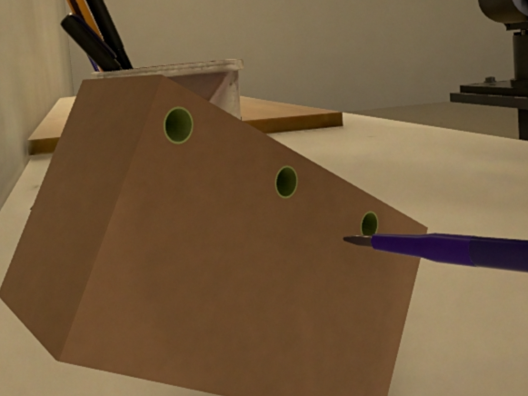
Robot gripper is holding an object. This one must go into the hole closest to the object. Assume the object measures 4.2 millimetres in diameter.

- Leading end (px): (344, 238)
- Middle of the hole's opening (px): (286, 182)
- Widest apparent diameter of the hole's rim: 29 px
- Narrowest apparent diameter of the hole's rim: 20 px
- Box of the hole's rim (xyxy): [276, 167, 296, 196]
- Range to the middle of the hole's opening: 10.5 cm
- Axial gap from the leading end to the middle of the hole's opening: 13.2 mm
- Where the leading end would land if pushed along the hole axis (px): (280, 221)
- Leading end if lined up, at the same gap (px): (350, 193)
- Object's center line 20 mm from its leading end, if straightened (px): (482, 275)

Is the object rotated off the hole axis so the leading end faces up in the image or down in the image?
Down

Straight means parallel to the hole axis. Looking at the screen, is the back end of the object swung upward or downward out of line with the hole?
upward
